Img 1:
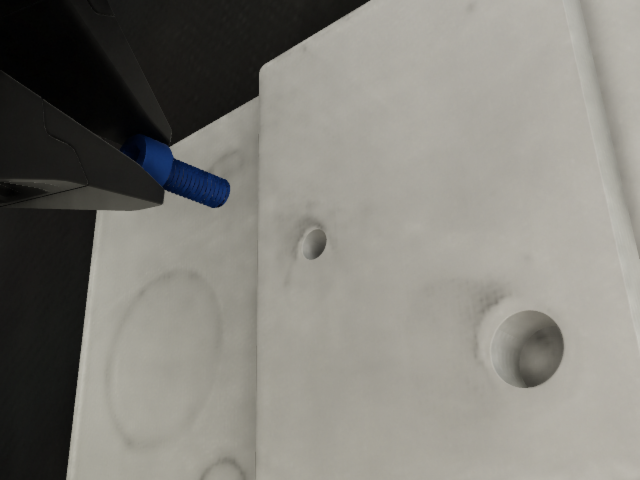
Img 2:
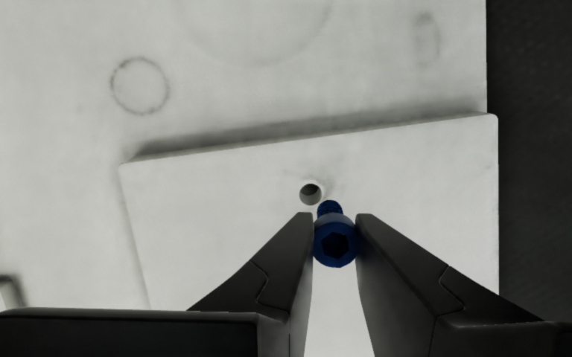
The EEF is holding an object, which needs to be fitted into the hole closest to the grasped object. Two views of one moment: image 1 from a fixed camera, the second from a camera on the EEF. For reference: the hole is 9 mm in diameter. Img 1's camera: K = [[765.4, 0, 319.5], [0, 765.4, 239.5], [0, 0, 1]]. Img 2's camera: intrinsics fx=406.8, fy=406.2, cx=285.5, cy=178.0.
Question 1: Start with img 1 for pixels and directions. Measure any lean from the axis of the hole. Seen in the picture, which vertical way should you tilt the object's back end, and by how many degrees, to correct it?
Up, 3.7°
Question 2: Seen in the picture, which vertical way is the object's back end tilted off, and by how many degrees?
Down, 3.7°
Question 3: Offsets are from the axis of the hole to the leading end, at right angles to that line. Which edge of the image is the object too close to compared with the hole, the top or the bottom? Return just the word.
top
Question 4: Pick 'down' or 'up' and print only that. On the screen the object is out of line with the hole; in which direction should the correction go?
down
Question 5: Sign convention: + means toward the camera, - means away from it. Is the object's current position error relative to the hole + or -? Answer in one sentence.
The error is -.
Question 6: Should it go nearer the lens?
Yes
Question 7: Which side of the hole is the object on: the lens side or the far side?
the far side
